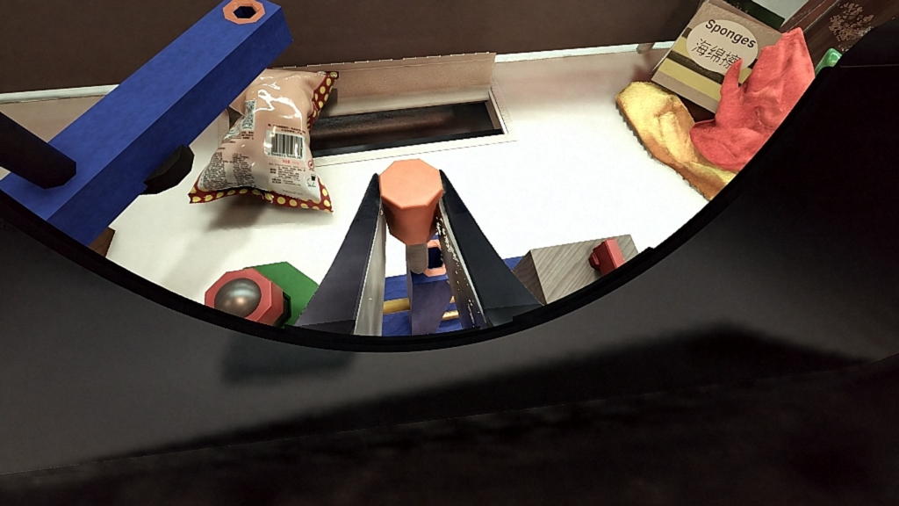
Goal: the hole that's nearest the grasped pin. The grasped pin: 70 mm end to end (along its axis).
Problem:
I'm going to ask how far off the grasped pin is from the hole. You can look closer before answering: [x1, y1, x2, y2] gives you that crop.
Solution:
[350, 210, 460, 320]
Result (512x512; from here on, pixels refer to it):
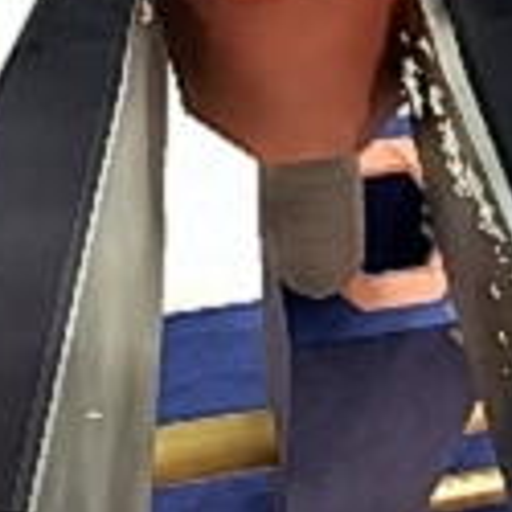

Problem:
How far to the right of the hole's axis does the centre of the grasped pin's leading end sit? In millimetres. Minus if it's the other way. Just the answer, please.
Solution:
-7

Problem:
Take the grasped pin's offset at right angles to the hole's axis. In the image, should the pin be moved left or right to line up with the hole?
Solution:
Right

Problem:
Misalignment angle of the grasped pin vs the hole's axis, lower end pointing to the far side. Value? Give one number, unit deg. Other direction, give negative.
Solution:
-4

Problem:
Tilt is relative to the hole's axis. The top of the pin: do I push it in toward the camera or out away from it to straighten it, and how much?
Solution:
In toward the camera, 4 degrees

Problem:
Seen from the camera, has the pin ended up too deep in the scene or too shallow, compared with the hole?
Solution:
Too shallow

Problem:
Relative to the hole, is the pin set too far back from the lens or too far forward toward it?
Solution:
Too far forward toward the lens, 7 mm.

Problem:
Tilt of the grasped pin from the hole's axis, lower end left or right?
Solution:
Right

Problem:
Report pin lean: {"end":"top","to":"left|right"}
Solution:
{"end":"top","to":"left"}

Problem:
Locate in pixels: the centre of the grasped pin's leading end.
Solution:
(319, 270)

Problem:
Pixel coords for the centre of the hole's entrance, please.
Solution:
(386, 221)

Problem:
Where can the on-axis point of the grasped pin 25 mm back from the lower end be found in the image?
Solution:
(309, 166)

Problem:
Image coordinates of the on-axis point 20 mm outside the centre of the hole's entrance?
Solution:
(398, 149)

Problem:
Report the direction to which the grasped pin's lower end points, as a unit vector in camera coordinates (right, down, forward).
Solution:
[-0.05, 0.44, 0.90]

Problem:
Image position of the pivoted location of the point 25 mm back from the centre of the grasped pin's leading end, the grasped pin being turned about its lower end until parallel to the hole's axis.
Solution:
(325, 183)

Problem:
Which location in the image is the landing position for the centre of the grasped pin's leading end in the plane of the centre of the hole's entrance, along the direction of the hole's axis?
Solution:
(319, 273)
